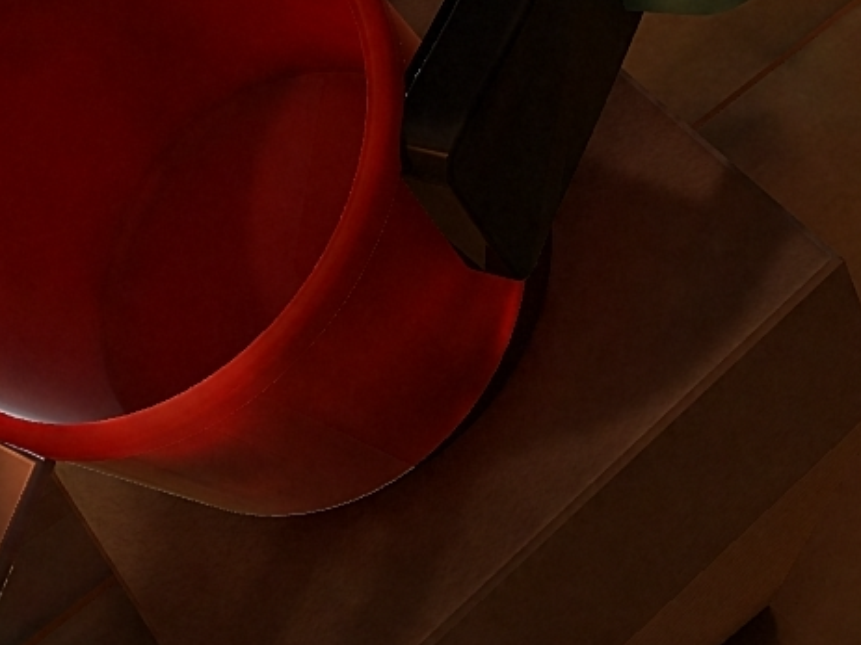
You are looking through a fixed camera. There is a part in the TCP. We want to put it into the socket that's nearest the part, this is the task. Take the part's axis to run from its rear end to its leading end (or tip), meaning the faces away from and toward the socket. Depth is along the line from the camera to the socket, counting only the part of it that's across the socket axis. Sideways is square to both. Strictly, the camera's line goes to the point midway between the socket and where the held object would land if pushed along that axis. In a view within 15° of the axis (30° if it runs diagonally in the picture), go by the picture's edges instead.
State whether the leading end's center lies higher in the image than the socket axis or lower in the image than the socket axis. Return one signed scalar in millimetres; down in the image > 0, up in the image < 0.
1.7
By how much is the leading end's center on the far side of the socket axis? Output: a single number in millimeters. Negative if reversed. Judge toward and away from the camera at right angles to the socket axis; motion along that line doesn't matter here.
-2.8
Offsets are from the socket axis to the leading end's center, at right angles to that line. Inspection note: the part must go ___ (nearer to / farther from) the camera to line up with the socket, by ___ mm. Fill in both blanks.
Farther from, 2.8 mm
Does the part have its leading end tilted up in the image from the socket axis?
Yes
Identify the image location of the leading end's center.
(302, 275)
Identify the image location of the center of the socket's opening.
(323, 271)
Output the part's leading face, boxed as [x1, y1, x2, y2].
[97, 56, 530, 517]
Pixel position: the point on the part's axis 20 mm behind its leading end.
(202, 208)
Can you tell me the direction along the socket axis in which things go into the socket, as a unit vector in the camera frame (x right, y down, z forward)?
[0.35, 0.42, 0.84]
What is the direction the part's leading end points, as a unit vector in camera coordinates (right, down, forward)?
[0.37, 0.33, 0.87]
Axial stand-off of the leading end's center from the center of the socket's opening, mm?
6.2 mm
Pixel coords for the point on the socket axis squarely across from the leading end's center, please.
(297, 247)
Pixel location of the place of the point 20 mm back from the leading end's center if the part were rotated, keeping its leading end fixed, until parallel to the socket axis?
(207, 190)
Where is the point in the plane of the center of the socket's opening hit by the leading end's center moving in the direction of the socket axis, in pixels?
(328, 298)
